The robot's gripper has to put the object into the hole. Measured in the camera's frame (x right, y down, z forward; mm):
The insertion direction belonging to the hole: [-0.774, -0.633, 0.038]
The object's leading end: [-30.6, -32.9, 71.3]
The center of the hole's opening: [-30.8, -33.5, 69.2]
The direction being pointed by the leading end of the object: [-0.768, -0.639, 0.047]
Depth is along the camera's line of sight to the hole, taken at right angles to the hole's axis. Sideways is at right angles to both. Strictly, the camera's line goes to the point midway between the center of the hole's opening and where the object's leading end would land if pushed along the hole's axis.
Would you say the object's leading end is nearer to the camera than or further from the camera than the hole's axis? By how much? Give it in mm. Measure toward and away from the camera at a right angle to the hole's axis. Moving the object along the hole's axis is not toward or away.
Further, 2.1 mm
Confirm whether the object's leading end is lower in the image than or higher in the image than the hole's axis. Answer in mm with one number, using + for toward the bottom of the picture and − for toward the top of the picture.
0.6
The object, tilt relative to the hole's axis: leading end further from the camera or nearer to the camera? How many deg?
Further, 1°
